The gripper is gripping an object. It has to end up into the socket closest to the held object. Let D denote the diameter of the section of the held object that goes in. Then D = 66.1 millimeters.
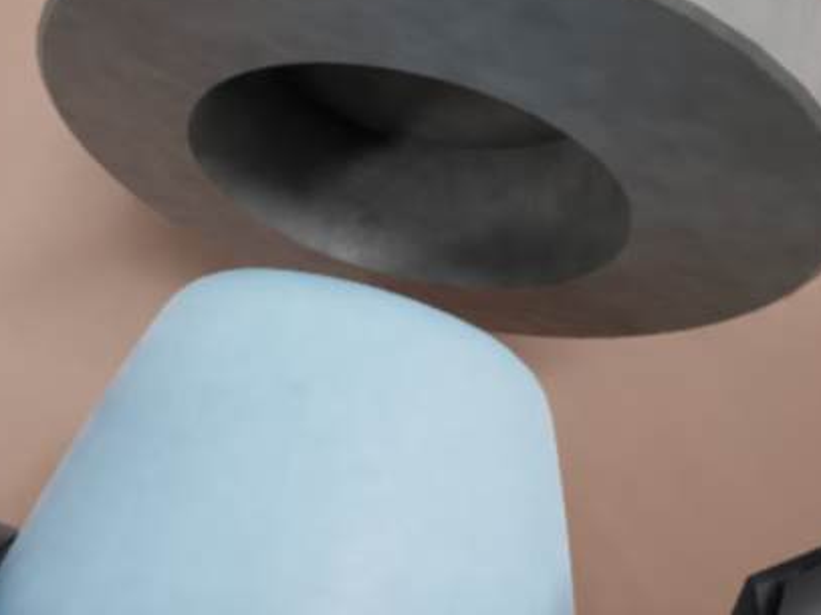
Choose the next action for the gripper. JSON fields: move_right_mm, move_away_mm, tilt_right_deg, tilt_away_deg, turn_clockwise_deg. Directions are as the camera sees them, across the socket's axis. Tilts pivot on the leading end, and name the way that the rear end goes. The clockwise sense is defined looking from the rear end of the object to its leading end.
{"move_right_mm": 0.3, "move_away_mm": -4.4, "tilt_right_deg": 0, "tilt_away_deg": 1, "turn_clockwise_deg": 0}
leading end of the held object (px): [357, 334]
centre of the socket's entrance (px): [395, 197]
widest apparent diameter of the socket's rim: 456 px
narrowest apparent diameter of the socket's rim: 201 px
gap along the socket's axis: 21 mm
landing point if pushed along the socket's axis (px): [390, 208]
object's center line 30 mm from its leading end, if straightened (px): [300, 559]
